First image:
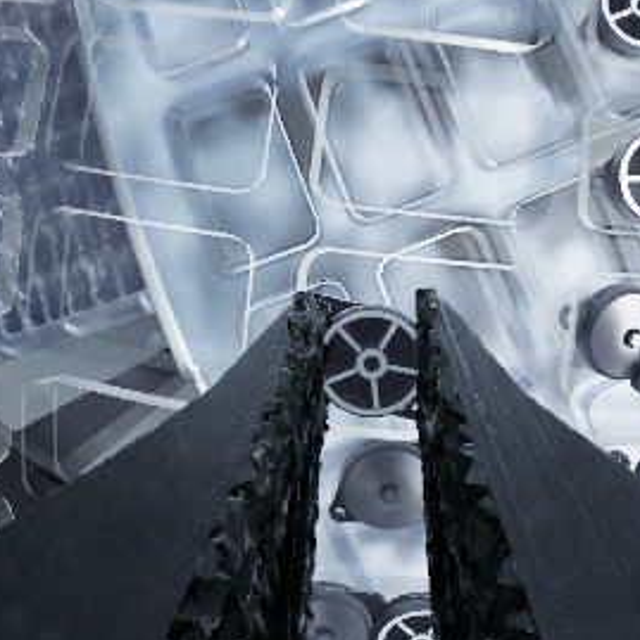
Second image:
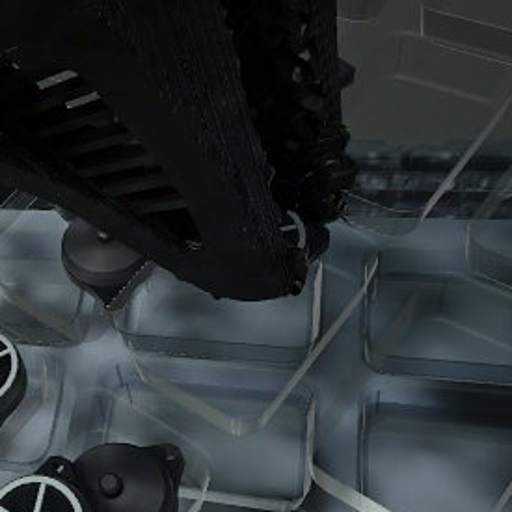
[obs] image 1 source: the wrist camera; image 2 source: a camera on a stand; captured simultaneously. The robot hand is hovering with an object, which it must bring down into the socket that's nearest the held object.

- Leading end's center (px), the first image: (371,357)
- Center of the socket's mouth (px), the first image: (414,332)
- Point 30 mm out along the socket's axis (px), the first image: (434,370)
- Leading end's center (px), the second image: (248,257)
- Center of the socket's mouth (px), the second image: (251,299)
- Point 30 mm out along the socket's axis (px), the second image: (254,186)
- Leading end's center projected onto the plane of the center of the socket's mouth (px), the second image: (248,260)
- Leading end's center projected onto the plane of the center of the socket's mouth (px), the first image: (371,355)
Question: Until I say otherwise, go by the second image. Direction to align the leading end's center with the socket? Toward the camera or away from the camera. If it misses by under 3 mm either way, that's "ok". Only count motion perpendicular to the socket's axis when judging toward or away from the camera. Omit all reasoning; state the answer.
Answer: Toward
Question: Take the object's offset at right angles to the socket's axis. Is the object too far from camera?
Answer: Yes
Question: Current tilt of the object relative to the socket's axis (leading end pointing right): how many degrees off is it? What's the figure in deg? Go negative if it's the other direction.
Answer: -2
